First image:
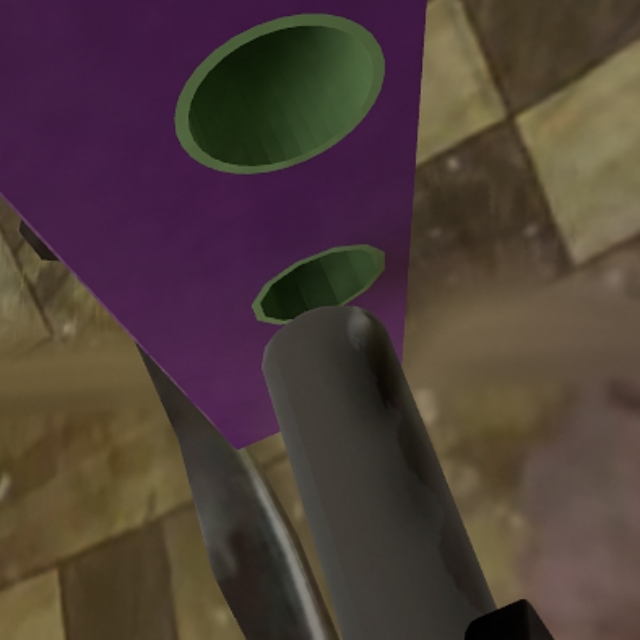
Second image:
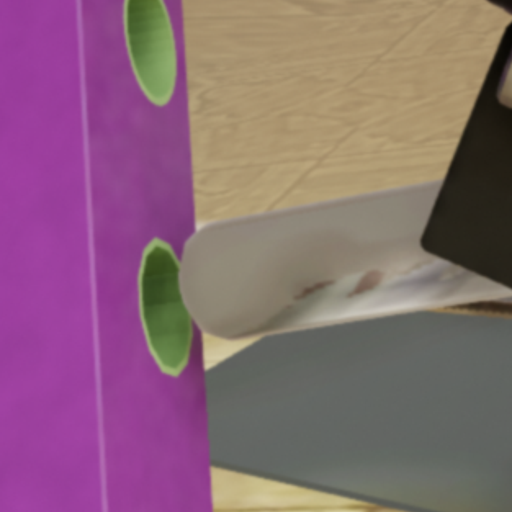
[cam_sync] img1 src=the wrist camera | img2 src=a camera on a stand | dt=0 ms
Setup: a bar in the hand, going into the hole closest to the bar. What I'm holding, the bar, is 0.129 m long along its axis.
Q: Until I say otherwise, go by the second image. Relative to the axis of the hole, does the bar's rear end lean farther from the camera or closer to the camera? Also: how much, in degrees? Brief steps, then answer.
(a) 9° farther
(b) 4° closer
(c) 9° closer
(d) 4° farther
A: Leading end at (187, 286)
30 mm back along its center line: (355, 259)
If it were straight, that would be at (359, 262)
The difference has a component of 3.4 px closer to the camera
At about 1.81 px/mm, that's 3.4 / 1.81 = 1.9 mm
Its rear end leans asin(1.9 / 30) = 4° that way, so its leading end points farther from the camera
Answer: b
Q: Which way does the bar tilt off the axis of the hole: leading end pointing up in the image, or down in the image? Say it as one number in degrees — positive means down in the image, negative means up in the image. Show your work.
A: Leading end at (187, 286)
30 mm back along its center line: (355, 259)
If it were straight, that would be at (359, 262)
The difference has a component of 3.7 px up in the image
At about 6.22 px/mm, that's 3.7 / 6.22 = 0.6 mm
Its rear end leans asin(0.6 / 30) = 1° that way, so its leading end points down in the image
Answer: +1
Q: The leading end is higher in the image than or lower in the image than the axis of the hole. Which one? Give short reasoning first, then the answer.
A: Leading end at (187, 286), hole at (166, 307)
Gap along the axis ≈ 5.3 mm
Pushed straight in, it lands at (157, 290)
Its miss has a component of 17.6 px up in the image
Scale that way ≈ 5.99 px/mm
Offset = 17.6 / 5.99 = 2.9 mm
Answer: higher
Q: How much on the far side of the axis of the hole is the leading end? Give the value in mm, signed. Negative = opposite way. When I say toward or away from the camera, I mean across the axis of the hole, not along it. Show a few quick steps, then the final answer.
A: The second image: leading end at (187, 286), hole at (166, 307)
The first image: leading end at (313, 317), hole at (320, 286)
Let g be the gap along the axis, d the offset away from the second image's camera, and s the offset downward in the second image
s ≈ -2.9 mm
In the second image it looks 4.0 mm out along the axis: 0.93 g + 0.37 d = 4.0
In the first image it looks -2.9 mm across the axis (right is positive): 0.99 d + 0.12 s = -2.9
Solving: g = 5.3 mm, d = -2.6 mm
Answer: -2.6
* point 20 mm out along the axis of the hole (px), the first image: (370, 398)
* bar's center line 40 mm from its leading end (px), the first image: (406, 586)
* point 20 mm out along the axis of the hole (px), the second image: (278, 292)
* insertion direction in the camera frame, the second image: [-0.93, 0.12, 0.35]
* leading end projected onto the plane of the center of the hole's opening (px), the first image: (301, 288)
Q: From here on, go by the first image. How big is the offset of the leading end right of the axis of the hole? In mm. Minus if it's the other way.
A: -3.0
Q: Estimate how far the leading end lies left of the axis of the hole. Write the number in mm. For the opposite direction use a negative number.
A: +3.0
